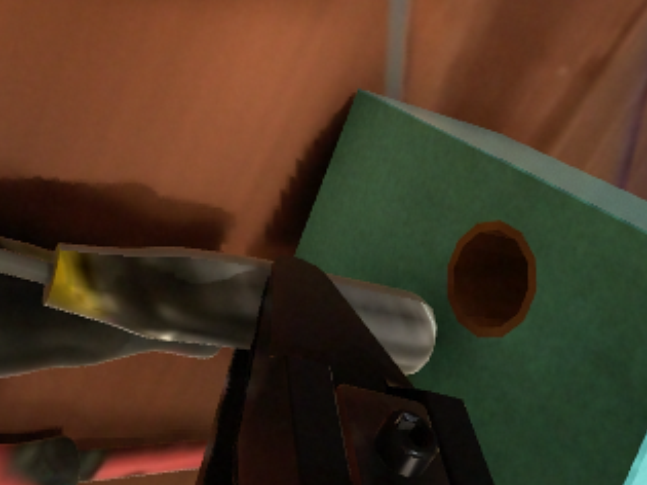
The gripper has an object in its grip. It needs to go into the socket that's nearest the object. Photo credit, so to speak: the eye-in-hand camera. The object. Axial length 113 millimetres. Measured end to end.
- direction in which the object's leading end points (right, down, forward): [0.88, 0.28, 0.38]
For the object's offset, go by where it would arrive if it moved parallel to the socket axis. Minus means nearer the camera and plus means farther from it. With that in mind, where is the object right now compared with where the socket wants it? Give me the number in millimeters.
+5.4 mm
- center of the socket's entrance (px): (489, 278)
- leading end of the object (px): (421, 336)
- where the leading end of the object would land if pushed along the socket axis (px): (458, 340)
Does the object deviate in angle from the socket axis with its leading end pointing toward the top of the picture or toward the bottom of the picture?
down
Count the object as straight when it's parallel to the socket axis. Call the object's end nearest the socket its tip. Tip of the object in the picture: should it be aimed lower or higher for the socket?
higher
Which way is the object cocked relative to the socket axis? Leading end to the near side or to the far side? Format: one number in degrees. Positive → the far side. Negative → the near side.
-12.0
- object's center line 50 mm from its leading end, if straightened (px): (115, 311)
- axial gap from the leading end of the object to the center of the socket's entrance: 8.3 mm
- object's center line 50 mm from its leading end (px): (96, 271)
